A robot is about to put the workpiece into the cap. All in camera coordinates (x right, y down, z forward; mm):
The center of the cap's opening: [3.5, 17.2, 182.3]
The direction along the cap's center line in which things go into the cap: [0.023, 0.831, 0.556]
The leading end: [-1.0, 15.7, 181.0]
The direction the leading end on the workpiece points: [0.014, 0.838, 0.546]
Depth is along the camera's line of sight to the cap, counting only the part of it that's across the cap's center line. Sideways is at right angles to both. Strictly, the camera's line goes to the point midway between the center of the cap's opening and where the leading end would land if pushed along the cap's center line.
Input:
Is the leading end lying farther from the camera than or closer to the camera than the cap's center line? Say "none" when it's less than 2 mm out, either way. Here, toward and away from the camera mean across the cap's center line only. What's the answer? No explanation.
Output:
none
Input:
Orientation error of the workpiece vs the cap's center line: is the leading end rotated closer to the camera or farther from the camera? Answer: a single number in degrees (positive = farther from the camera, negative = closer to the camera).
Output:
-1
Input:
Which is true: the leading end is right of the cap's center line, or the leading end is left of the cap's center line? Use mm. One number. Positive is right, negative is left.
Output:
-4.5
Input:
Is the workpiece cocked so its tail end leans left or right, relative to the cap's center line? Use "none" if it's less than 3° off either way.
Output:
none
